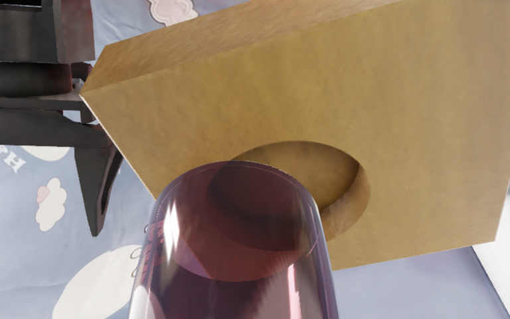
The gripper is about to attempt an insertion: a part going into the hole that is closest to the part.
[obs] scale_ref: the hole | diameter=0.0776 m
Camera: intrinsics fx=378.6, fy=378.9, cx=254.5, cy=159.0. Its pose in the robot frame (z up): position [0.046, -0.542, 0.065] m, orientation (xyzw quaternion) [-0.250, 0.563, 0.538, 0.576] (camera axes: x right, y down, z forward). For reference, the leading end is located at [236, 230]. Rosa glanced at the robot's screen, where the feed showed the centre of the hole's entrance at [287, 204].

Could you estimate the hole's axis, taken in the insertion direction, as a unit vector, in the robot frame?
[0.90, 0.44, 0.00]

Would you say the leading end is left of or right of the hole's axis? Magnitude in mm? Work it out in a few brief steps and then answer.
Leading end at [236, 230], hole at [287, 204]
Gap along the axis ≈ 11.8 mm
Pushed straight in, it lands at [235, 209]
Its miss has a component of 51.9 px left
Scale that way ≈ 2.11 px/mm
Offset = 51.9 / 2.11 = 24.6 mm
So: 24.6 mm left

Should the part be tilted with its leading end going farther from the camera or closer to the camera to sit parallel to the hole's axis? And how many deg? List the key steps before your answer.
Leading end at [236, 230]
30 mm back along its center line: [235, 284]
If it were straight, that would be at [236, 291]
The difference has a component of 6.2 px closer to the camera
At about 1.31 px/mm, that's 6.2 / 1.31 = 4.7 mm
Its rear end leans asin(4.7 / 30) = 9° that way, so its leading end points farther from the camera
So: 9° closer

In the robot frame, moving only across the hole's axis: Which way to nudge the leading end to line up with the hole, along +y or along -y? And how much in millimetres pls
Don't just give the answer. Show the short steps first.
Move right ≈ 24.6 mm, along [-0.15, 0.31, -0.94]
Move farther from the camera ≈ -1.7 mm, along [-0.42, 0.84, 0.34]
y: 24.6 × 0.31 + -1.7 × 0.84 = 6.2 mm
So: 6.2 mm +y

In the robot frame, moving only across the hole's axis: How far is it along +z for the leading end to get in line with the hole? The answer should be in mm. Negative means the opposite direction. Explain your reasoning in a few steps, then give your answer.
Move right ≈ 24.6 mm, along [-0.15, 0.31, -0.94]
Move farther from the camera ≈ -1.7 mm, along [-0.42, 0.84, 0.34]
z: 24.6 × -0.94 + -1.7 × 0.34 = -23.7 mm
So: -23.7

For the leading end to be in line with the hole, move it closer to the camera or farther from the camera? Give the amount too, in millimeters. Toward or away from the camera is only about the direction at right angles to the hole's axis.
1.7 mm closer

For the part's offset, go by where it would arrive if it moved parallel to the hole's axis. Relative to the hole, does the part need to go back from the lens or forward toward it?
Forward toward the lens, 1.7 mm.

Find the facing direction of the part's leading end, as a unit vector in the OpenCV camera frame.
[-0.03, -0.55, 0.83]
